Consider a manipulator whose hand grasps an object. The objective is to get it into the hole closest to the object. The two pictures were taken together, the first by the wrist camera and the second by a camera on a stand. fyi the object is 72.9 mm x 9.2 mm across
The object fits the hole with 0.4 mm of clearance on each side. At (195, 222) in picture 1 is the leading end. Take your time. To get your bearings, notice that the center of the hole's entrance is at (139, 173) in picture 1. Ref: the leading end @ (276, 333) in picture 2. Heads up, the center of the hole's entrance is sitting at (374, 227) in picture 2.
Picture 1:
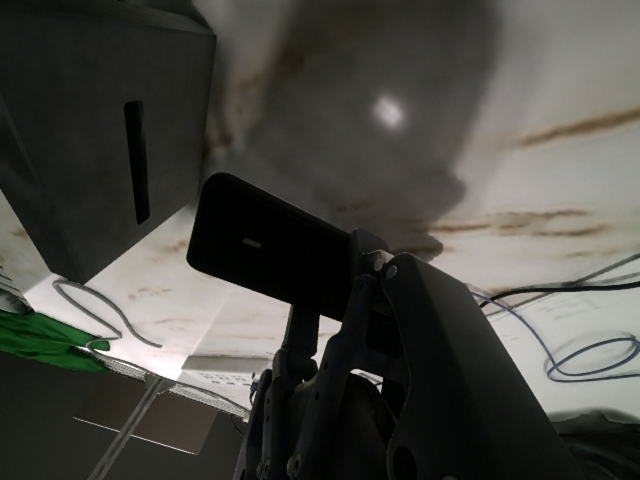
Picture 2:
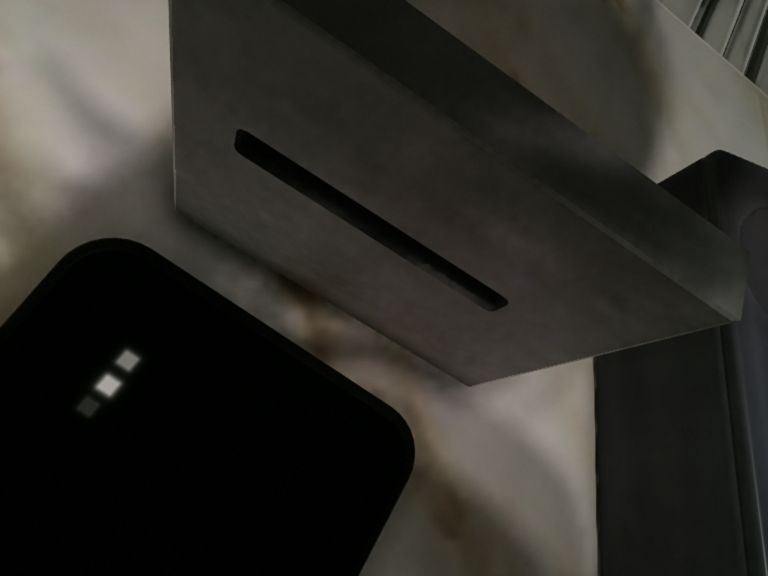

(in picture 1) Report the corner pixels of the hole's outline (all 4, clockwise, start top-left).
(123, 103), (143, 99), (149, 217), (137, 226)

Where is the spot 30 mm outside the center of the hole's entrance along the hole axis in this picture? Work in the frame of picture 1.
(195, 201)

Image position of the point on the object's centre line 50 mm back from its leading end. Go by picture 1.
(279, 257)

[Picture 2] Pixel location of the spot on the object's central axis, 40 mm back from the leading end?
(139, 535)

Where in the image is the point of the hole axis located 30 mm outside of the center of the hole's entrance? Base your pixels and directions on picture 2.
(313, 335)

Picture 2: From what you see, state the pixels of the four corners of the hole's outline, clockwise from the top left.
(237, 125), (512, 302), (490, 313), (233, 150)

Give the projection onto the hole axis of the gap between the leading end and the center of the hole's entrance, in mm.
36 mm

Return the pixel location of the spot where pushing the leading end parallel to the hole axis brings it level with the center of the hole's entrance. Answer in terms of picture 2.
(358, 196)

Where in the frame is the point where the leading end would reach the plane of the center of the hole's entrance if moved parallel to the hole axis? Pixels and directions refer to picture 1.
(129, 190)

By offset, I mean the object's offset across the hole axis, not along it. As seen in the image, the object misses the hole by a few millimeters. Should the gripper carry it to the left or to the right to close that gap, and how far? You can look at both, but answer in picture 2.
To the right, 7 mm

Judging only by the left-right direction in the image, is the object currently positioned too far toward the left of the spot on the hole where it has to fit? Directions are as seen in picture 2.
Yes

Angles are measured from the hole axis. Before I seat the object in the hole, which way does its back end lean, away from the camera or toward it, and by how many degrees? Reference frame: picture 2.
Away from the camera, by 7 degrees.

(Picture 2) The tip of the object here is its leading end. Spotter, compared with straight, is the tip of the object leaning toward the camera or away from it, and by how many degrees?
Toward the camera, 7°

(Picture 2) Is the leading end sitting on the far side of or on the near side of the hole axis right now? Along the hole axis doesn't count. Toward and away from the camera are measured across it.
near side

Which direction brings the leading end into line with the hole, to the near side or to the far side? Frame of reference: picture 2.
far side

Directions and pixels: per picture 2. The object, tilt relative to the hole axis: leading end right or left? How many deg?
right, 3°

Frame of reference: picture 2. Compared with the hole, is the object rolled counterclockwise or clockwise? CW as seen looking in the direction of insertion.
clockwise

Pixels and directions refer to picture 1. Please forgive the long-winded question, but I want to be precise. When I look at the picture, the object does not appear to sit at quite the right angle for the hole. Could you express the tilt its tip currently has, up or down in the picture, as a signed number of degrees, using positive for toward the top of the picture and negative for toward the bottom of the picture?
-3°

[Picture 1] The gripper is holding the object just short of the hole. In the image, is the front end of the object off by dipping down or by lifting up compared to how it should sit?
down
